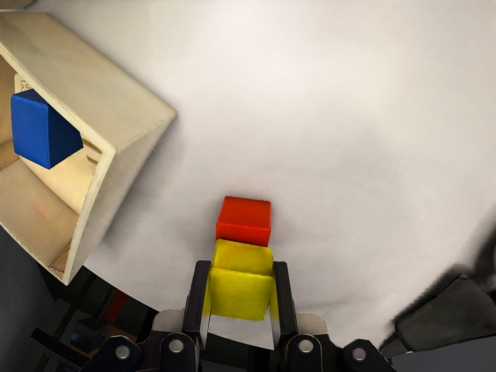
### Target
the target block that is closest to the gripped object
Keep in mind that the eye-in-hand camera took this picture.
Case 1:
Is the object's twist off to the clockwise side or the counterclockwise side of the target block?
clockwise
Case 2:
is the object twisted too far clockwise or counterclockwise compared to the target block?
clockwise
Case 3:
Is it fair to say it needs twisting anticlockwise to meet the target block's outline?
Yes
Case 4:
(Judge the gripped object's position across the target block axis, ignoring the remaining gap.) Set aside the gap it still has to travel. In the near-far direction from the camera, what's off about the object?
It's too far from the camera.
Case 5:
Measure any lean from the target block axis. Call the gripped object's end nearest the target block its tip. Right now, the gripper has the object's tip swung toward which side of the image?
Left
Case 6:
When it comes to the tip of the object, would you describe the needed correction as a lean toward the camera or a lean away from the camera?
Toward
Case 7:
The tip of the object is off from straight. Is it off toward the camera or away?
away
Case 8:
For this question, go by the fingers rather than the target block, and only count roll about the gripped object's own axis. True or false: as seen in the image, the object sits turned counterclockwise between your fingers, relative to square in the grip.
False
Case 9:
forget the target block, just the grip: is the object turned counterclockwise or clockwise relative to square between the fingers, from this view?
clockwise
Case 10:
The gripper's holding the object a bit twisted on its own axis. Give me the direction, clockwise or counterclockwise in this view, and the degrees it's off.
Clockwise, 10°
